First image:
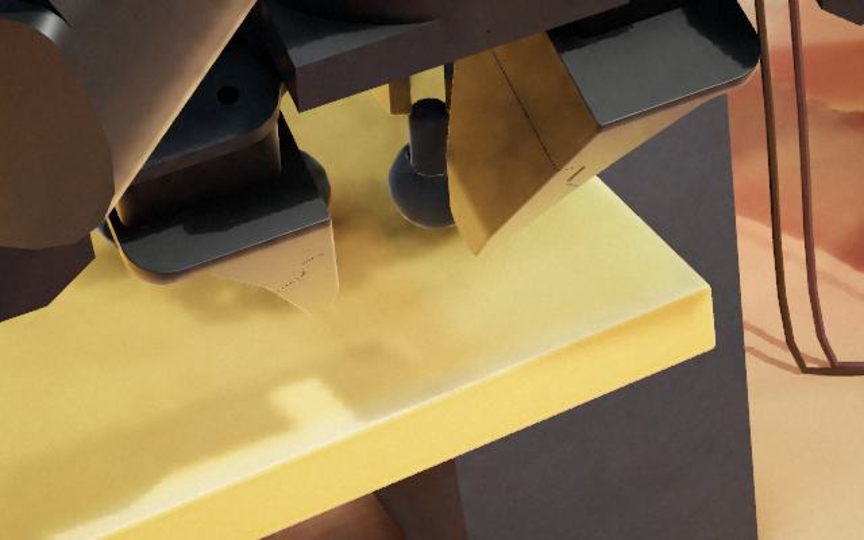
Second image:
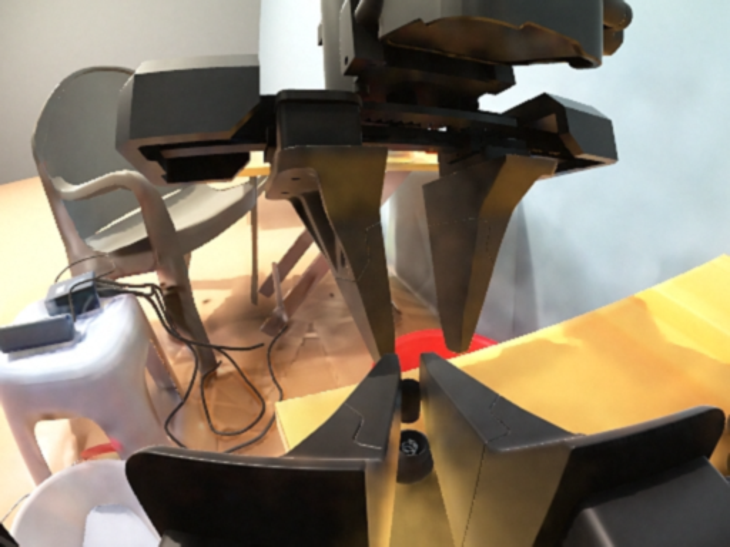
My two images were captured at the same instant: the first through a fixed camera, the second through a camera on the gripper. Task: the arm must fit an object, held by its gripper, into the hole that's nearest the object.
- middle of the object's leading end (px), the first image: (432, 165)
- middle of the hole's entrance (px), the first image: (430, 149)
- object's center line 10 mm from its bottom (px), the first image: (429, 120)
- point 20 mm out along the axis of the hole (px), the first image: (415, 59)
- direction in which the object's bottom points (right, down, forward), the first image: [0.05, 0.78, 0.63]
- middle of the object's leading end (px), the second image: (407, 415)
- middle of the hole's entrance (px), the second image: (410, 442)
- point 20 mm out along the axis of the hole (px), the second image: (420, 396)
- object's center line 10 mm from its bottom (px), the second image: (408, 392)
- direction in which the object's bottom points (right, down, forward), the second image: [0.04, 0.92, 0.40]
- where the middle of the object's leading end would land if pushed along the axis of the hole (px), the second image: (406, 421)
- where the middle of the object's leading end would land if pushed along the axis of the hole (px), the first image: (434, 176)
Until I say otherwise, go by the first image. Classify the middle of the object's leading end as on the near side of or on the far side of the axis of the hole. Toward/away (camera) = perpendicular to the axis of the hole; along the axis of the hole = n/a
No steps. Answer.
near side
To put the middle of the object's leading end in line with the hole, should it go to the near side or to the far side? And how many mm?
far side, 9.0 mm
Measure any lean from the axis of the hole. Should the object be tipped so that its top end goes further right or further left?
left
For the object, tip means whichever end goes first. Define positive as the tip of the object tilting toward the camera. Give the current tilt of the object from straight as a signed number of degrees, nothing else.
-3
